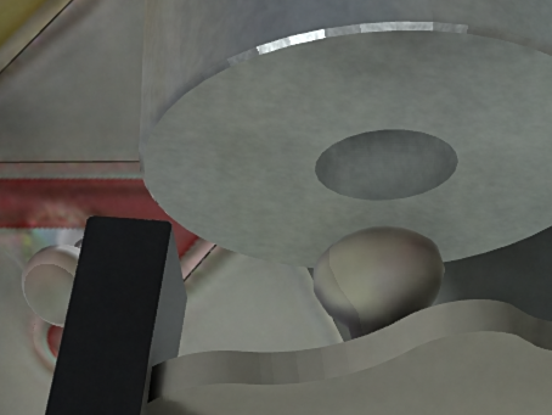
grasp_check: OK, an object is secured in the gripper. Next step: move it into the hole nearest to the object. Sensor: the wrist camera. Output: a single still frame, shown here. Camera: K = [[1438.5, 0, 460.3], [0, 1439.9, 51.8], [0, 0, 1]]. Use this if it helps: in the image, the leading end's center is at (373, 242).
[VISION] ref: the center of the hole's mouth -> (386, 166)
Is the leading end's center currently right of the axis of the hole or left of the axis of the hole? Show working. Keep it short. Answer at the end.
Leading end at (373, 242), hole at (386, 166)
Gap along the axis ≈ 12.7 mm
Pushed straight in, it lands at (366, 129)
Its miss has a component of 18.0 px left
Scale that way ≈ 9.69 px/mm
Offset = 18.0 / 9.69 = 1.9 mm
So: left
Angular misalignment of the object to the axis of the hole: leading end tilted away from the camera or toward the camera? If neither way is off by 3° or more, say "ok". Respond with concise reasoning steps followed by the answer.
Leading end at (373, 242)
10 mm back along its center line: (389, 337)
If it were straight, that would be at (379, 339)
The difference has a component of 1.0 px toward the camera
At about 4.26 px/mm, that's 1.0 / 4.26 = 0.2 mm
Its rear end leans asin(0.2 / 10) = 1° that way, so its leading end points away from the camera
So: ok
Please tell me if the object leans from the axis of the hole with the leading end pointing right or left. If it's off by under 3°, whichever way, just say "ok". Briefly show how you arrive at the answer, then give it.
Leading end at (373, 242)
10 mm back along its center line: (389, 337)
If it were straight, that would be at (379, 339)
The difference has a component of 10.2 px right
At about 10.86 px/mm, that's 10.2 / 10.86 = 0.9 mm
Its rear end leans asin(0.9 / 10) = 5° that way, so its leading end points left
So: left
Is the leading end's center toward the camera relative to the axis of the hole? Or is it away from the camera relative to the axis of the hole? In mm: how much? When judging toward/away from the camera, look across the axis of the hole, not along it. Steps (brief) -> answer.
Leading end at (373, 242), hole at (386, 166)
Gap along the axis ≈ 12.7 mm
Pushed straight in, it lands at (366, 129)
Its miss has a component of 38.6 px toward the camera
Scale that way ≈ 4.86 px/mm
Offset = 38.6 / 4.86 = 7.9 mm
So: toward, 7.9 mm
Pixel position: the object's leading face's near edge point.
(370, 215)
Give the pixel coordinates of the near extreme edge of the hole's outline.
(384, 129)
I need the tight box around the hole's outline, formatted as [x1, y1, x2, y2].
[314, 129, 458, 200]
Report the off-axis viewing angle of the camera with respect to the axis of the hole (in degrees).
61°
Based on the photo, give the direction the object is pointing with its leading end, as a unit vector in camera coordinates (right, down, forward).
[-0.18, -0.80, 0.57]
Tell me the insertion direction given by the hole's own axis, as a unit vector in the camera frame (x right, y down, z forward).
[-0.09, -0.83, 0.55]
